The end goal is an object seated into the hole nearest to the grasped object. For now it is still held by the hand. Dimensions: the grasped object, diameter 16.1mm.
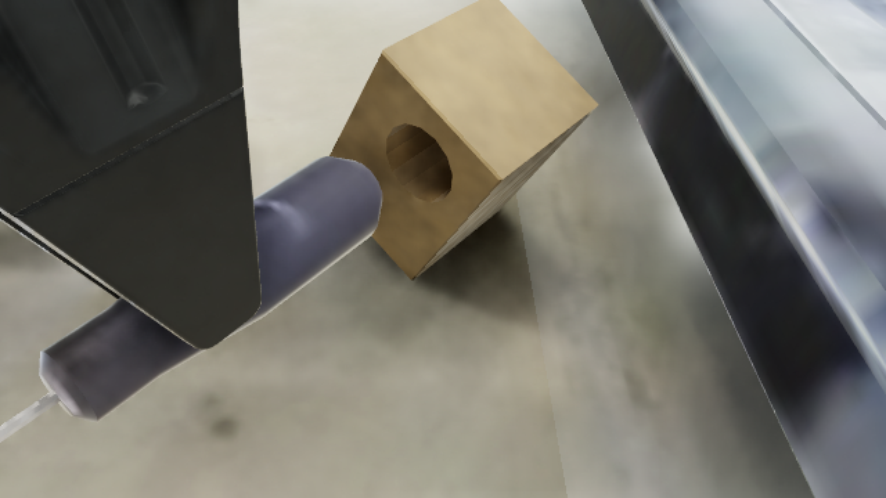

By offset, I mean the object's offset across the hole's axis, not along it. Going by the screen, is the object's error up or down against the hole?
The error is up on the screen.
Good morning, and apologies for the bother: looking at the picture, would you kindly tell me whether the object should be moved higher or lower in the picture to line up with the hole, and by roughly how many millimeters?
Lower, by 2.5 mm
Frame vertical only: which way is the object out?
Toward the top
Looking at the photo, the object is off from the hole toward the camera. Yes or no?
Yes
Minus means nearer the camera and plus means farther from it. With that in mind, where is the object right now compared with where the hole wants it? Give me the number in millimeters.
-5.9 mm
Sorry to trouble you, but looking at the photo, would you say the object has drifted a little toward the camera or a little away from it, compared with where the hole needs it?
toward
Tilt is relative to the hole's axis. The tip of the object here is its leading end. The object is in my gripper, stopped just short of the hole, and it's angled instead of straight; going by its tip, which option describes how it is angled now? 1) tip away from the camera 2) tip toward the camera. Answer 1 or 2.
2
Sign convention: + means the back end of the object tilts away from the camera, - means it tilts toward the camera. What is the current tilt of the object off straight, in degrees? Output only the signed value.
+1.7
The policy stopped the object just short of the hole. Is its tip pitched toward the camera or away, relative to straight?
Its tip is pitched toward the camera.
